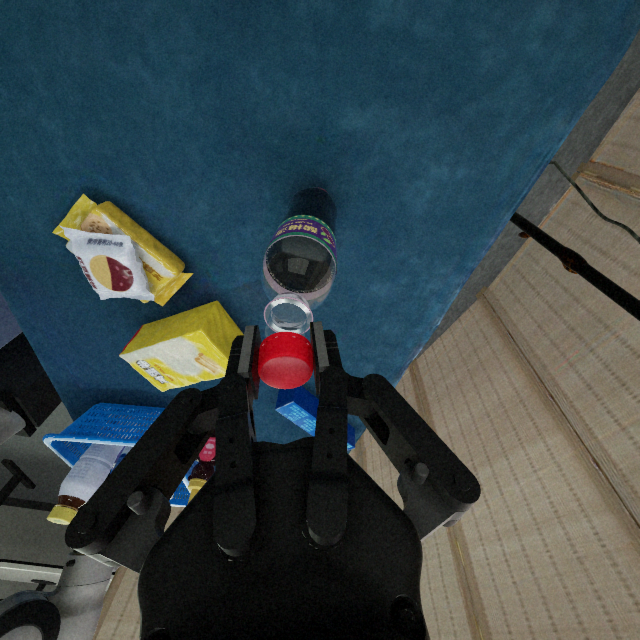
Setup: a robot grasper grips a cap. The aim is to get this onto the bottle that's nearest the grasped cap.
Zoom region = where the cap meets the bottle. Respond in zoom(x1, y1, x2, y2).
zoom(230, 300, 330, 400)
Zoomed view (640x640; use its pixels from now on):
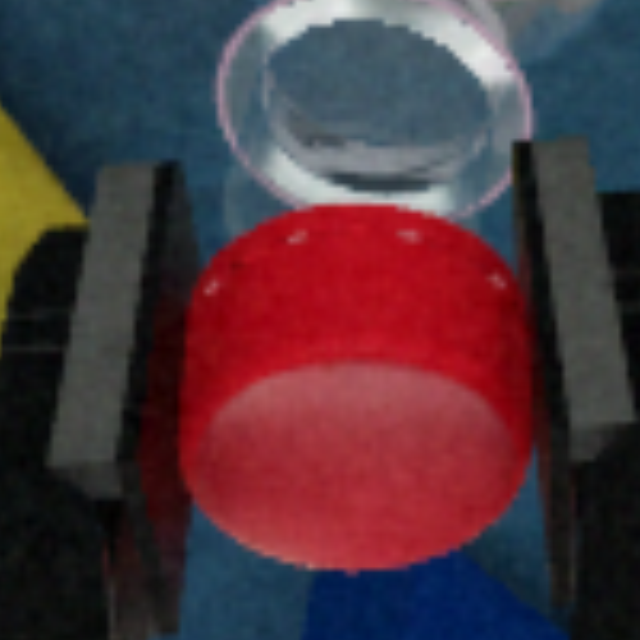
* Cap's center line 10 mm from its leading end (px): (357, 408)
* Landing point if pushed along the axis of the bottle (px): (380, 223)
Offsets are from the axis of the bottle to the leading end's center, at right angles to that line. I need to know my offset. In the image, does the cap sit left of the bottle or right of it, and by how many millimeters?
Right of it, 2.9 mm
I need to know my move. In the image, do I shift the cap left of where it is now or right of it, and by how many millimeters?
Left of it, 2.9 mm
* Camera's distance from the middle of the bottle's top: 17.9 cm
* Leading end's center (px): (359, 326)
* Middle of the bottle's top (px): (349, 220)
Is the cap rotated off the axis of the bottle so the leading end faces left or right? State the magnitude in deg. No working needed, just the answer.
Left, 7.6 deg
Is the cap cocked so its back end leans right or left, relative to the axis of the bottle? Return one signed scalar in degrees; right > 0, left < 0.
+7.6
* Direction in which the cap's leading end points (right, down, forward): [-0.08, -0.63, 0.77]
